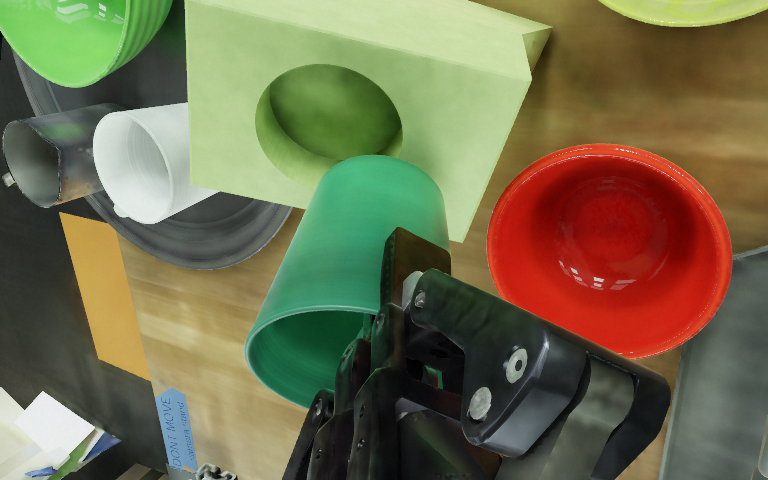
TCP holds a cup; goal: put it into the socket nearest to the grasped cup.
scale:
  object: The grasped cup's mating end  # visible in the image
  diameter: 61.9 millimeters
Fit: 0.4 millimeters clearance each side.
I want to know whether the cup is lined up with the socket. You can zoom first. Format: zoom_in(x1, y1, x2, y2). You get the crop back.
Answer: zoom_in(170, 0, 600, 430)
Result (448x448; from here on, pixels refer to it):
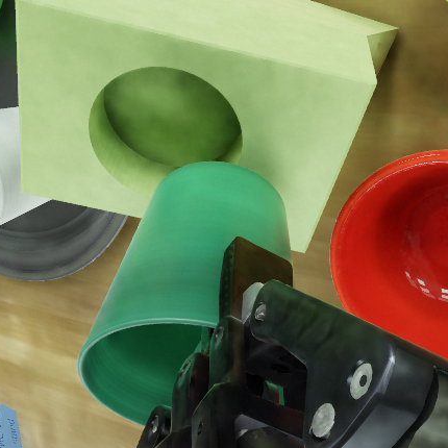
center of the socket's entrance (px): [165, 139]
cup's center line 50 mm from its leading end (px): [204, 307]
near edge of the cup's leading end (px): [232, 161]
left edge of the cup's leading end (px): [153, 197]
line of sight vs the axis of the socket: 33.8°
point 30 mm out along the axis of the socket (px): [152, 183]
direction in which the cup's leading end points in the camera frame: [0.10, -0.74, 0.66]
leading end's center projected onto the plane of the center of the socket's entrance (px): [221, 193]

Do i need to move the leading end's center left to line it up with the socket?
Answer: yes

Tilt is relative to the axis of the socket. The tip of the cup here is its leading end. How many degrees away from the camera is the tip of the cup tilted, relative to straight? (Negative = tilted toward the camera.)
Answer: -5.4°

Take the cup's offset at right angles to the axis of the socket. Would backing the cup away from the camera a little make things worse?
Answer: Yes

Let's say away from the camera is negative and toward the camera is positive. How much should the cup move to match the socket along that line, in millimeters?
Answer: +21 mm
